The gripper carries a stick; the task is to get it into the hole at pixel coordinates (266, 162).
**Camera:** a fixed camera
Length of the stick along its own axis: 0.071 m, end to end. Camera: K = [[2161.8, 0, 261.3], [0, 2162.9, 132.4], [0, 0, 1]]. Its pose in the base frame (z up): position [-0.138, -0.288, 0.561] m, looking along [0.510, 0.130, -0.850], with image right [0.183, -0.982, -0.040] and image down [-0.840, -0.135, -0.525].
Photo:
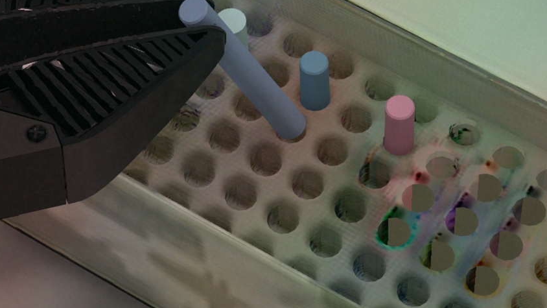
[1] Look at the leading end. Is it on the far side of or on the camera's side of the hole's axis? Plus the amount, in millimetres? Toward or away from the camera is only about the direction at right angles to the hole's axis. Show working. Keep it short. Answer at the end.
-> Leading end at (291, 125), hole at (266, 162)
Gap along the axis ≈ 2.6 mm
Pushed straight in, it lands at (291, 130)
Its miss has a component of 31.0 px away from the camera
Scale that way ≈ 3.11 px/mm
Offset = 31.0 / 3.11 = 10.0 mm
Final answer: Far side, 10.0 mm
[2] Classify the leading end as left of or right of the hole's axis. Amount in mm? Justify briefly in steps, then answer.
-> Leading end at (291, 125), hole at (266, 162)
Gap along the axis ≈ 2.6 mm
Pushed straight in, it lands at (291, 130)
Its miss has a component of 27.3 px right
Scale that way ≈ 3.64 px/mm
Offset = 27.3 / 3.64 = 7.5 mm
Final answer: Right, 7.5 mm
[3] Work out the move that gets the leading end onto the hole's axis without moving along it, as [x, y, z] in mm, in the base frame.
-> [-11.4, 5.0, 0.0]
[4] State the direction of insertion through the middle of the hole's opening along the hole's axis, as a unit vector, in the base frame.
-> [0.00, 0.00, -1.00]
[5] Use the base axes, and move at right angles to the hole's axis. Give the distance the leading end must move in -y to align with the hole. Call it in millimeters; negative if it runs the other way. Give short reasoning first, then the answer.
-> Move right ≈ -7.5 mm, along [0.23, -0.97, 0.00]
Move away from the camera ≈ -9.9 mm, along [0.97, 0.23, 0.00]
y: -7.5 × -0.97 + -9.9 × 0.23 = 5.0 mm
Final answer: -5.0
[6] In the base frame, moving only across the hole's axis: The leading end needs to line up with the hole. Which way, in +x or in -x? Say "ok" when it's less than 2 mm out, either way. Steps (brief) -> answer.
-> Move right ≈ -7.5 mm, along [0.23, -0.97, 0.00]
Move away from the camera ≈ -9.9 mm, along [0.97, 0.23, 0.00]
x: -7.5 × 0.23 + -9.9 × 0.97 = -11.3 mm
Final answer: -x
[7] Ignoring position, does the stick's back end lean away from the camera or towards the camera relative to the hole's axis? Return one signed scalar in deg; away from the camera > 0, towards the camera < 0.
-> -5
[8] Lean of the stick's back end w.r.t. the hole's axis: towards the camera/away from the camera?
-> Towards
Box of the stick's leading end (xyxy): [276, 110, 305, 139]
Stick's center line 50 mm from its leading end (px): (223, 45)
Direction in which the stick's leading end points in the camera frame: [0.36, 0.40, 0.84]
